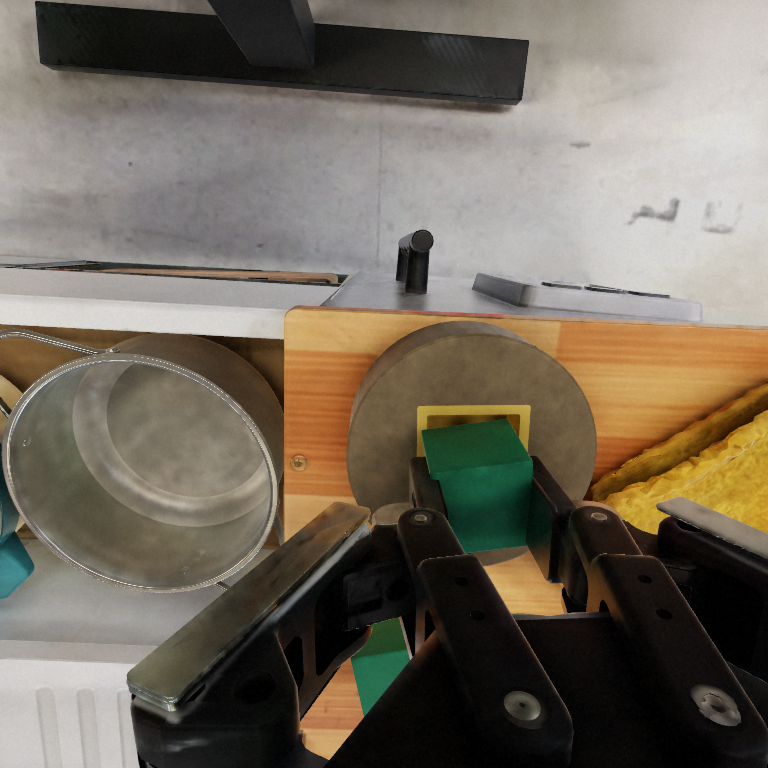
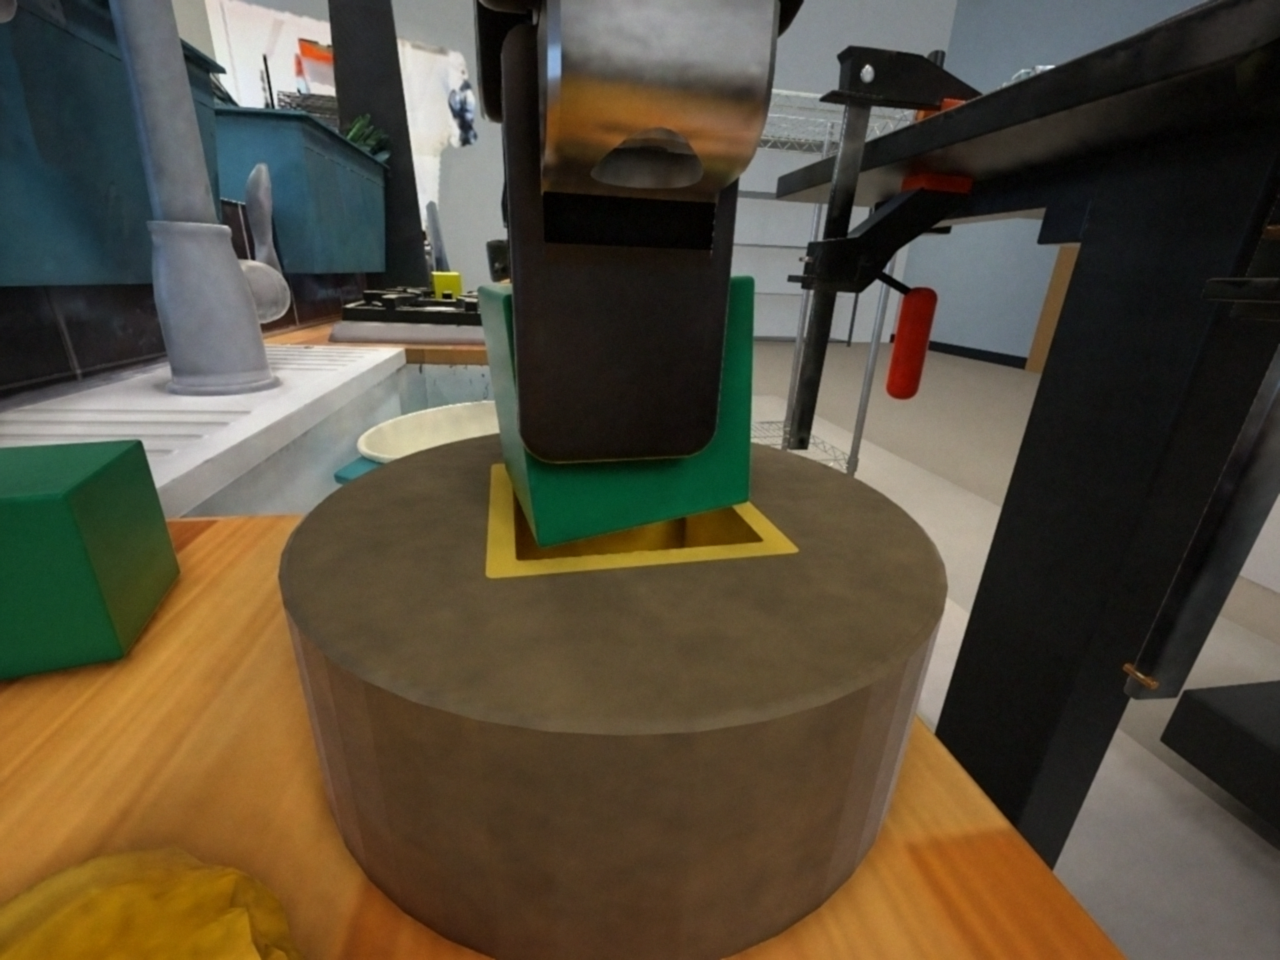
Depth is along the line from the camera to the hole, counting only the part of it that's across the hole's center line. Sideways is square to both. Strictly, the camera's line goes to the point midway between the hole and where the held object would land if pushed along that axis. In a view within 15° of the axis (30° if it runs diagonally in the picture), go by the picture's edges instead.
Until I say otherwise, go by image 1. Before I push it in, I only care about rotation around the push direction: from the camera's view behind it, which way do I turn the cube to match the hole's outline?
Clockwise
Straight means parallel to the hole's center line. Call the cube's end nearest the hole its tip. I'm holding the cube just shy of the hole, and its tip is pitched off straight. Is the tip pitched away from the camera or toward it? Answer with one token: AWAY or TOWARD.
TOWARD
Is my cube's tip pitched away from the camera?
No.
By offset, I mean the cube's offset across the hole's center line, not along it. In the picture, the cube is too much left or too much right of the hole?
Too much left
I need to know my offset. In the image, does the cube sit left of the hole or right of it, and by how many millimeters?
Left of it, 1.9 mm
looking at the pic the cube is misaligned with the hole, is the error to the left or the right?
to the left
